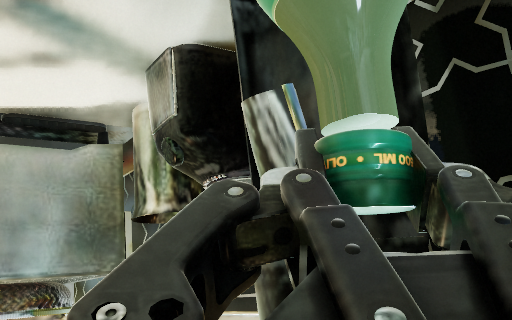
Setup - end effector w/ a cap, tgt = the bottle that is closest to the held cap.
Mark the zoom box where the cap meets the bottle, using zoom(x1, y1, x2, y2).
zoom(290, 100, 440, 250)
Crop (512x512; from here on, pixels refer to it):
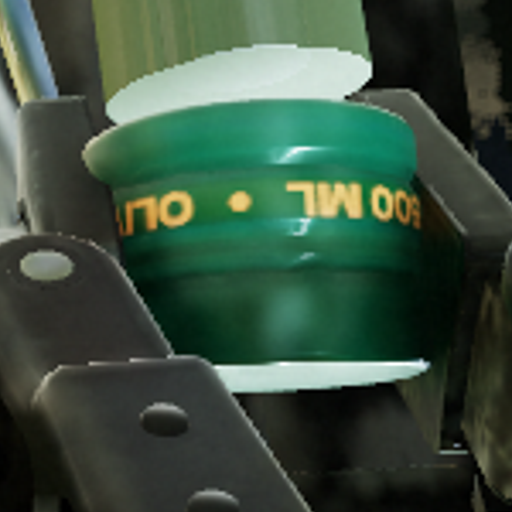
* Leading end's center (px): (243, 137)
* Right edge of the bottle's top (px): (373, 71)
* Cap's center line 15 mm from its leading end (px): (254, 292)
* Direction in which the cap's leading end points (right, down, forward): [-0.02, -0.98, 0.20]
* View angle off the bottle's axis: 73.5°
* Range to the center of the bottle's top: 15.7 cm
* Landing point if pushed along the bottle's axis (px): (236, 93)
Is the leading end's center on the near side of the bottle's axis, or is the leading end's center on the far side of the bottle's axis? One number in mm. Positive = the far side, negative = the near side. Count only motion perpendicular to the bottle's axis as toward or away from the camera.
0.3
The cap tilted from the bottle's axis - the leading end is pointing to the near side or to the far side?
Near side
